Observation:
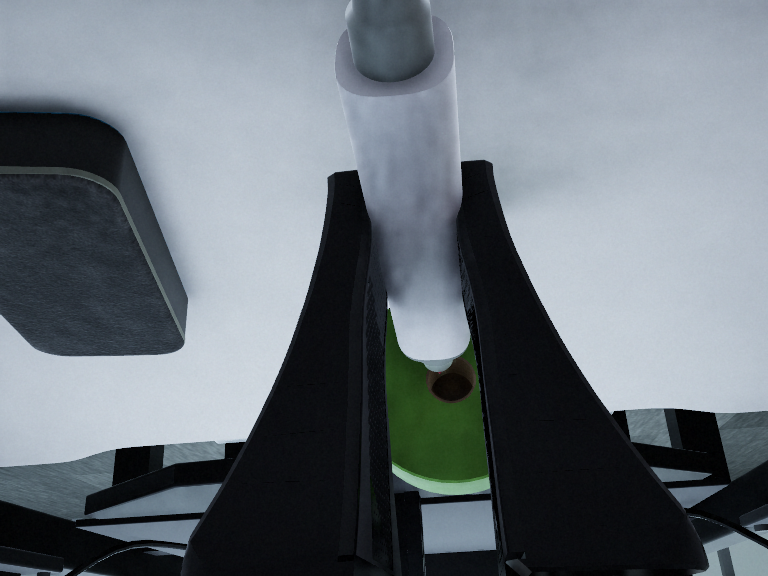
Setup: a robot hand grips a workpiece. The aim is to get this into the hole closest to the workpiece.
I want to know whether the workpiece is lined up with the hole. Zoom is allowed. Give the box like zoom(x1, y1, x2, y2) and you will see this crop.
zoom(390, 330, 500, 440)
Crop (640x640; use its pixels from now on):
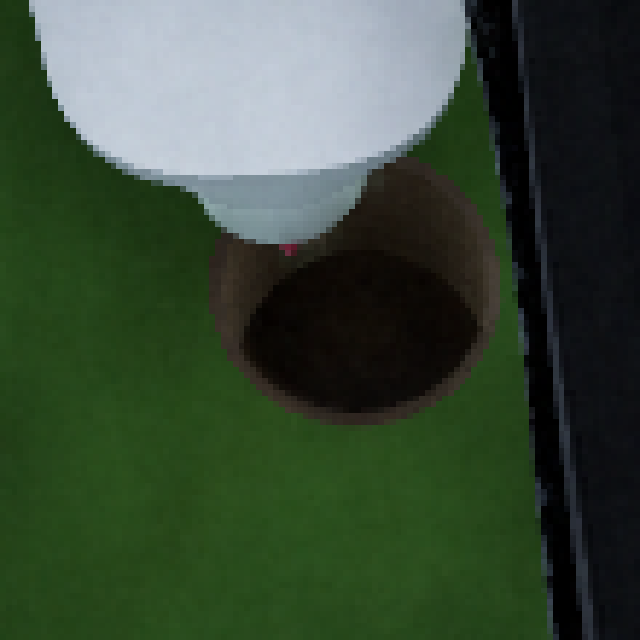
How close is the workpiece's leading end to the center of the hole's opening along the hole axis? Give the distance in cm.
0.15 cm
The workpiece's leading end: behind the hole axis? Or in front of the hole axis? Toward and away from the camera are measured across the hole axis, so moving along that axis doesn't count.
behind
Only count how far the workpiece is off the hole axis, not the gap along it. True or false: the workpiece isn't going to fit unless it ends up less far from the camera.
True
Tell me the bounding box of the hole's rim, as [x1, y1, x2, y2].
[223, 160, 487, 412]
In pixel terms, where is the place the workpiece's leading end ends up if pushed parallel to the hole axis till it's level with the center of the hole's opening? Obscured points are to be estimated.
(292, 259)
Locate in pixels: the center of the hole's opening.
(355, 284)
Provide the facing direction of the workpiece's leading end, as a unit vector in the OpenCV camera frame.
[0.12, 0.52, 0.84]
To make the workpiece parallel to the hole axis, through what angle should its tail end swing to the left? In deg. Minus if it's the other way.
0
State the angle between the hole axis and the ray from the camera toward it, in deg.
18
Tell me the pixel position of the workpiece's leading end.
(291, 248)
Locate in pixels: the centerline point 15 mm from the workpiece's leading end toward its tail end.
(267, 86)
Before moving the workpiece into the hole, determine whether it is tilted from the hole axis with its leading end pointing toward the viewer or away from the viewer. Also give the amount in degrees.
7° toward
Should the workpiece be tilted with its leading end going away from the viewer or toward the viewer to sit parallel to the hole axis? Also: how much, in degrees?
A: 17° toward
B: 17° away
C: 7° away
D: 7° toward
C
